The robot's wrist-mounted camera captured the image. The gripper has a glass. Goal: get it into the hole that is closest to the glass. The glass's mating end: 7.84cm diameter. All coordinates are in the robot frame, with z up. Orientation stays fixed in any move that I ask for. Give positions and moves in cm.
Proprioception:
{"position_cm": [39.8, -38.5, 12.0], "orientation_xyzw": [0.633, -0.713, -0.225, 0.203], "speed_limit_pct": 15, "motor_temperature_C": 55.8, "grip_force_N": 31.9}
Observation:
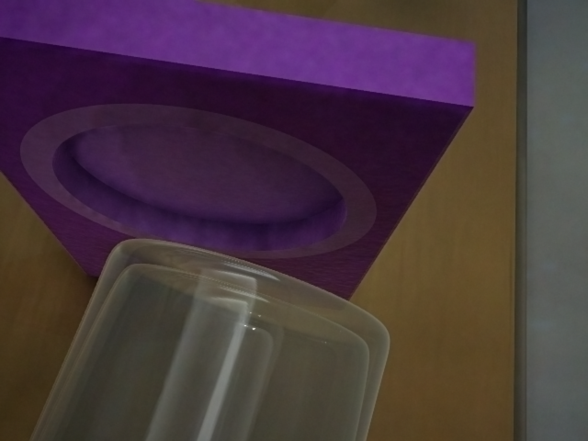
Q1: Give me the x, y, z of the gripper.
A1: [39.8, -38.5, 12.0]

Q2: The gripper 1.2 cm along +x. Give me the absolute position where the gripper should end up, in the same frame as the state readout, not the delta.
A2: [41.0, -38.5, 12.0]
